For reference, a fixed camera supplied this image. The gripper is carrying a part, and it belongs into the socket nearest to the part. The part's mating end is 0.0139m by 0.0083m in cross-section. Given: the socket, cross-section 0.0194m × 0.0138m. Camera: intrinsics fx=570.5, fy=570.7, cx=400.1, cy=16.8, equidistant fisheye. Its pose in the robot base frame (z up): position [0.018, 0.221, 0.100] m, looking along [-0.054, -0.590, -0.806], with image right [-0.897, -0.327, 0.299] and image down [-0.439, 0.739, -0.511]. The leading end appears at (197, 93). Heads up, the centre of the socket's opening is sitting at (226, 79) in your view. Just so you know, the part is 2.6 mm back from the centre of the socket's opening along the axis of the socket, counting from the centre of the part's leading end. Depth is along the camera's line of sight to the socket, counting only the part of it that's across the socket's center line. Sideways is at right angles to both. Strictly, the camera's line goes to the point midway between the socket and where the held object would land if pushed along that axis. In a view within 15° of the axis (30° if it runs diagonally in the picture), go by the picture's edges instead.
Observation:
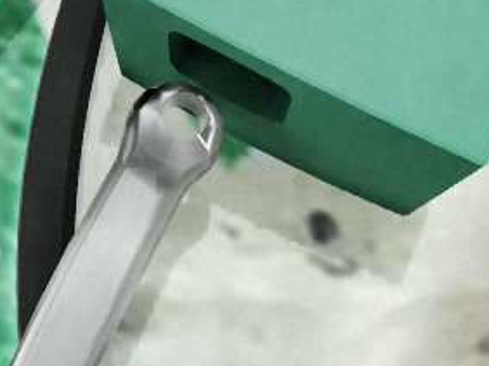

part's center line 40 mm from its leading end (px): (65, 339)
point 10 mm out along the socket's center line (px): (193, 138)
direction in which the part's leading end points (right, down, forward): [0.33, -0.75, 0.57]
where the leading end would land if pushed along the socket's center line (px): (206, 79)
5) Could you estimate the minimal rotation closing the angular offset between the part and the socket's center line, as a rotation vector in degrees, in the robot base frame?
[1, 0, 0]
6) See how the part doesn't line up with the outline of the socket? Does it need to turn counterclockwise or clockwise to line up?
counterclockwise
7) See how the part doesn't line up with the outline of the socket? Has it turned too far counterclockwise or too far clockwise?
clockwise
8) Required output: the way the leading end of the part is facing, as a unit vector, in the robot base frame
[0.00, -1.00, 0.02]
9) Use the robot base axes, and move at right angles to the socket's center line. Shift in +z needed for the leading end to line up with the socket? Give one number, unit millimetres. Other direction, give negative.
4
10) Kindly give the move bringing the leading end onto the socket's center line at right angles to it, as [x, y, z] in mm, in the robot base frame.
[-3.4, 0.0, 3.7]
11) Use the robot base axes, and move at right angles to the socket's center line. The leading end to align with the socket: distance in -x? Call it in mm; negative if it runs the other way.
3
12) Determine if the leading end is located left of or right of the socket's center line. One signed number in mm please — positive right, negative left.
-3
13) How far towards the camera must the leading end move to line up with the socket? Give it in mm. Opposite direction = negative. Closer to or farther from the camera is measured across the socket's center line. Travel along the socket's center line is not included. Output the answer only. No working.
4
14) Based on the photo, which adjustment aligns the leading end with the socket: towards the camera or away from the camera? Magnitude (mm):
towards, 4 mm
